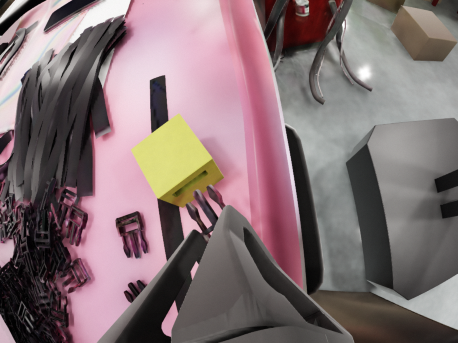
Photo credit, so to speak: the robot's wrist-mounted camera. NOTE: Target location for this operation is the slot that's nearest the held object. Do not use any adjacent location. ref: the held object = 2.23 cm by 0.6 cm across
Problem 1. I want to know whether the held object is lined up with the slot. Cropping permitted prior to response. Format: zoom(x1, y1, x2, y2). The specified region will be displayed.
zoom(110, 110, 240, 240)
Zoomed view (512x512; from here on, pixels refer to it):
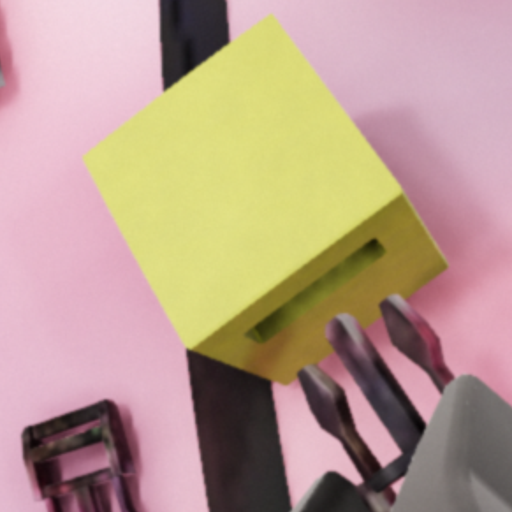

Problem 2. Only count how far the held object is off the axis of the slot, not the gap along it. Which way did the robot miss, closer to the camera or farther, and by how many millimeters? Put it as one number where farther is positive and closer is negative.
-13 mm

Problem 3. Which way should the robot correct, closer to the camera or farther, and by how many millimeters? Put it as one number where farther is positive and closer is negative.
+13 mm

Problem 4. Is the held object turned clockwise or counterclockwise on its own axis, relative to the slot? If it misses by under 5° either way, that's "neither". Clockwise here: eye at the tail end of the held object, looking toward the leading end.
counterclockwise

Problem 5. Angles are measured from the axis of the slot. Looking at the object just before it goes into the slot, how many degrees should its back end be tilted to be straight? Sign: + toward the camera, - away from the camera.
+4°

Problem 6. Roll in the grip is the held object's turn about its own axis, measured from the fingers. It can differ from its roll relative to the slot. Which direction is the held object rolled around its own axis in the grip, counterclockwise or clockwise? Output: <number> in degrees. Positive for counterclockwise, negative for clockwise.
2
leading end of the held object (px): (335, 319)
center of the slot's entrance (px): (316, 292)
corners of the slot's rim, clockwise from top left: (241, 335), (374, 236), (387, 252), (262, 344)
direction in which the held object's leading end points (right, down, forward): [-0.56, -0.79, 0.24]
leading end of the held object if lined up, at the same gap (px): (349, 343)
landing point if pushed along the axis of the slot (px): (299, 265)
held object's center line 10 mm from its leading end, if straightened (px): (375, 378)
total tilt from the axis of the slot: 4°
